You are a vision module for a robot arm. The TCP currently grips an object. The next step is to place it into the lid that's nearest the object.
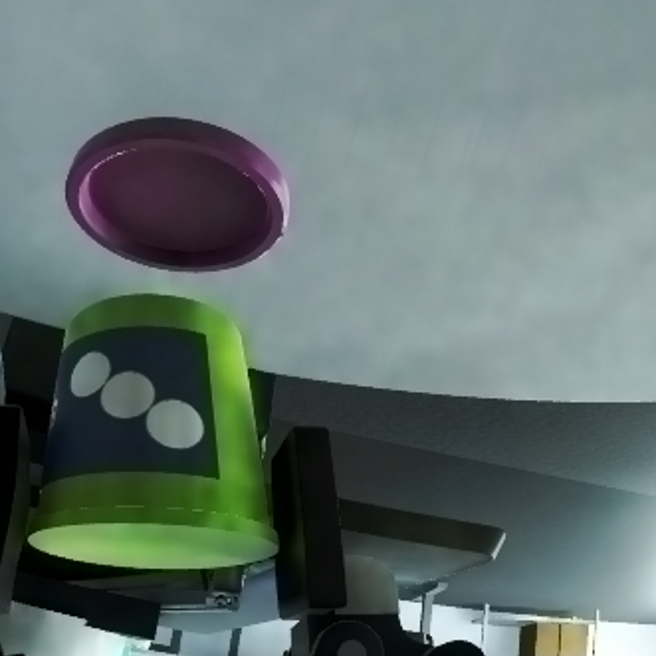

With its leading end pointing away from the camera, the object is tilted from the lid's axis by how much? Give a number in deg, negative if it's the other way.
1

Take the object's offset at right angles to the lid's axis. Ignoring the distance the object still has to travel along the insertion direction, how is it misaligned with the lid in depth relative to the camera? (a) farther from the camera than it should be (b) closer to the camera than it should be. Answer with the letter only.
a

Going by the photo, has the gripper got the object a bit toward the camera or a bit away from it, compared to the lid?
A bit away from the camera, 9.5 mm.

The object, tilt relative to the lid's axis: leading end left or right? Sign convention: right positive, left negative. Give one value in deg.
-8

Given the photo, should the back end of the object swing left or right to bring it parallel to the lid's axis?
left

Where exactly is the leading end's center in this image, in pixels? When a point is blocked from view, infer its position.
[153, 336]

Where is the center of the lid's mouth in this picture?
[174, 214]

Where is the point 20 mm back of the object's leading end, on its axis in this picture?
[149, 422]

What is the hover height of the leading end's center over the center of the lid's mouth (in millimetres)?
26.4

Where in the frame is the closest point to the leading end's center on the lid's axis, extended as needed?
[152, 313]

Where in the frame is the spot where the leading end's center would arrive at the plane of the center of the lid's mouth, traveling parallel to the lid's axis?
[173, 239]
